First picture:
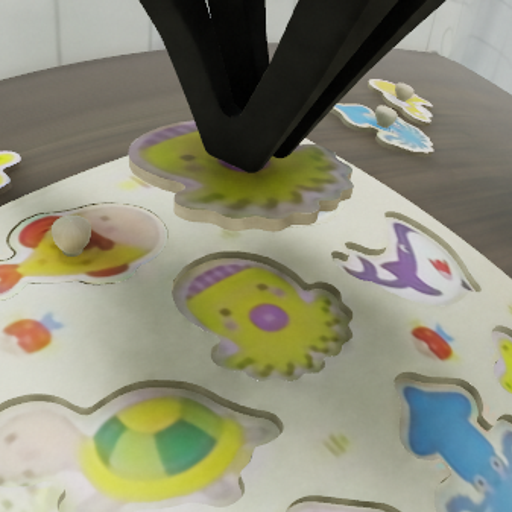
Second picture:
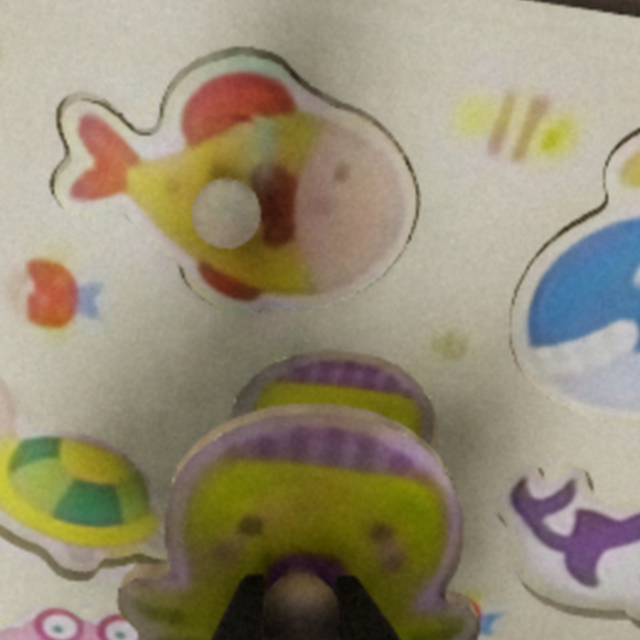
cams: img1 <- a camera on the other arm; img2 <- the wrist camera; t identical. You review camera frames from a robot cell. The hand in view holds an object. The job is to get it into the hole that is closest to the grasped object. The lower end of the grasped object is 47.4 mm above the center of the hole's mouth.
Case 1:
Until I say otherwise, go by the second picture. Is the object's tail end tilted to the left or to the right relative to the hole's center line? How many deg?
left, 1 degree
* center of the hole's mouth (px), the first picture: [267, 310]
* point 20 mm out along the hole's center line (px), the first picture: [281, 262]
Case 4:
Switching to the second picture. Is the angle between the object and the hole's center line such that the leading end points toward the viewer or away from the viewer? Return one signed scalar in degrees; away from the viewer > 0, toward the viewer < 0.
+4
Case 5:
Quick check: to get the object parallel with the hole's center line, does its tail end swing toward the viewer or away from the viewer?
away
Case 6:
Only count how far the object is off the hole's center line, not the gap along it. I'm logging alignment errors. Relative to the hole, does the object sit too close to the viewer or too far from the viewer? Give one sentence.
It sits too close to the viewer.
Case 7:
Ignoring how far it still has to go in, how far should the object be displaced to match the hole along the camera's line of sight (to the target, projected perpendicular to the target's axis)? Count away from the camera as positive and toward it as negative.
+14 mm
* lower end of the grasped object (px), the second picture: [303, 570]
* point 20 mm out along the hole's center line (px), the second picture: [335, 526]
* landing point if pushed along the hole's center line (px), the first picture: [217, 300]
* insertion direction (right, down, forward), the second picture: [0.00, -0.40, 0.91]
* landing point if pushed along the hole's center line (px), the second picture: [290, 421]
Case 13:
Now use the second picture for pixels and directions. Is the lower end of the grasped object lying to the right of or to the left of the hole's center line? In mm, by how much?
left, 7 mm
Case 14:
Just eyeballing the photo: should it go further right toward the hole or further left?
It should go further right.
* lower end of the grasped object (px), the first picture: [242, 172]
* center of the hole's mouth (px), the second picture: [326, 470]
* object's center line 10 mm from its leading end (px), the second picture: [306, 614]
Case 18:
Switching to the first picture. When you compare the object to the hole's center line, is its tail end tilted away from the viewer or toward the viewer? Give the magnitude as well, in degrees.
away, 1 degree
